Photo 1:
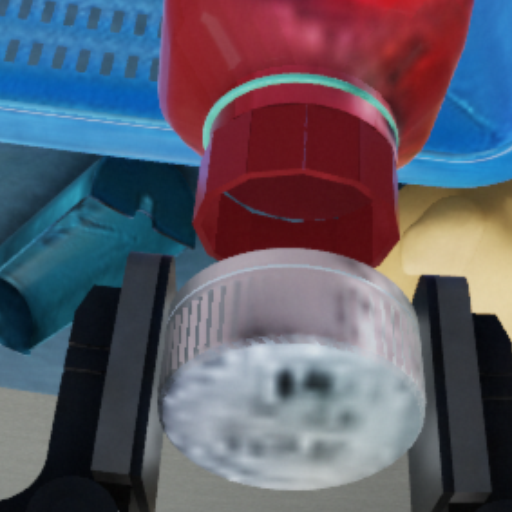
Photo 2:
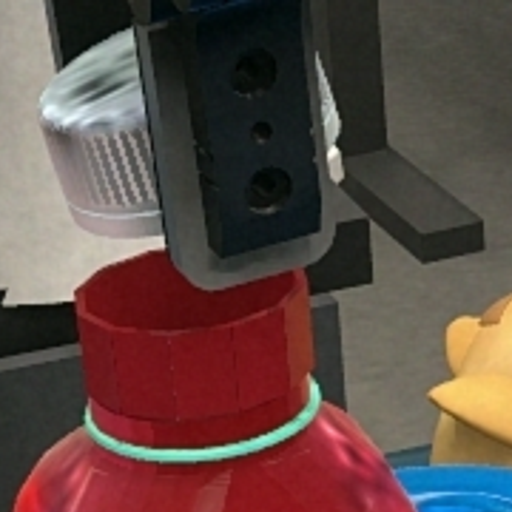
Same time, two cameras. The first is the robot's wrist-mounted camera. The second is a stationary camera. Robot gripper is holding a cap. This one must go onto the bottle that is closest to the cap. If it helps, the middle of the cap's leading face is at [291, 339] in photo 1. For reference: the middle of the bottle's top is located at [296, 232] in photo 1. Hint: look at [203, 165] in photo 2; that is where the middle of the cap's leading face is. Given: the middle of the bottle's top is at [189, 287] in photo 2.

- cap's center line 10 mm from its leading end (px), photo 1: [291, 389]
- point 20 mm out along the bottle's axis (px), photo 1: [292, 340]
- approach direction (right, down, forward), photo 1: [-0.03, -0.73, 0.68]
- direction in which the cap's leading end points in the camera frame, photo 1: [-0.07, -0.56, 0.82]
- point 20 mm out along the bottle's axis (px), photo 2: [175, 156]
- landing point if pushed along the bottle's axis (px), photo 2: [215, 280]
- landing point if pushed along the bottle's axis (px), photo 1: [295, 246]

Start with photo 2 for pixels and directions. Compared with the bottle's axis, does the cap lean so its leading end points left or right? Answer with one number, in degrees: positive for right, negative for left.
12.7

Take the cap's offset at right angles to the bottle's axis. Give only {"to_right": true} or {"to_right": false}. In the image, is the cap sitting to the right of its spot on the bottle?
{"to_right": true}

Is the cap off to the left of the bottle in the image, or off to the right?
It's off to the right.

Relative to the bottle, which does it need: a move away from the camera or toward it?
toward

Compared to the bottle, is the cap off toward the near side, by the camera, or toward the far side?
Toward the far side, 1.3 mm.

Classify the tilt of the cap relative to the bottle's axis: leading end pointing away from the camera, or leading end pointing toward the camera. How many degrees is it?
away, 3.5 degrees

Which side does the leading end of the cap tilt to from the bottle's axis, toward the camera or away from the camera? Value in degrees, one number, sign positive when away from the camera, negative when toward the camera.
3.5
